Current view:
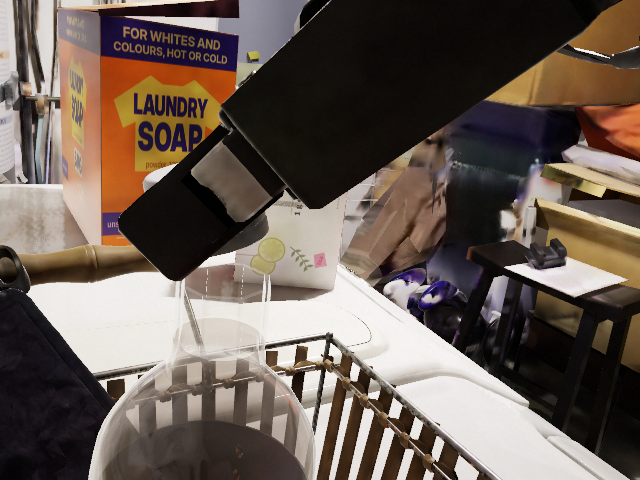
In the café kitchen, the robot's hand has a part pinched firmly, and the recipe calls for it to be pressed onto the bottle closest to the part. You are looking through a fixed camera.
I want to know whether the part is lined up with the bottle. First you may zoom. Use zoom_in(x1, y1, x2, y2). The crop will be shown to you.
zoom_in(120, 140, 340, 360)
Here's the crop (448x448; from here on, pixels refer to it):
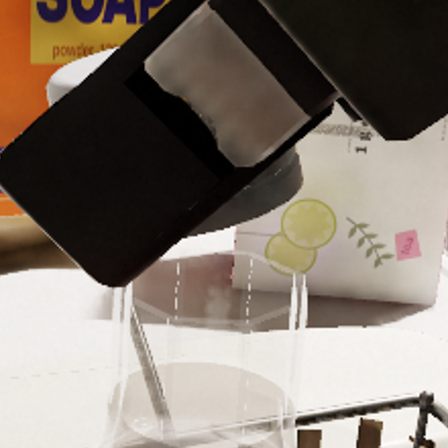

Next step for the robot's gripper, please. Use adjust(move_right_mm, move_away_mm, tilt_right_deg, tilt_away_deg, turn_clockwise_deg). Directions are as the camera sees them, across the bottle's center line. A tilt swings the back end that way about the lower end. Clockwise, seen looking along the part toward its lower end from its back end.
adjust(3.6, -11.9, 15, 0, 0)
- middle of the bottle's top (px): (212, 283)
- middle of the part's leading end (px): (191, 199)
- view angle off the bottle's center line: 67°
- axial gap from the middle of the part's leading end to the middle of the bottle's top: 7.4 mm
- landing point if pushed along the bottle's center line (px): (187, 249)
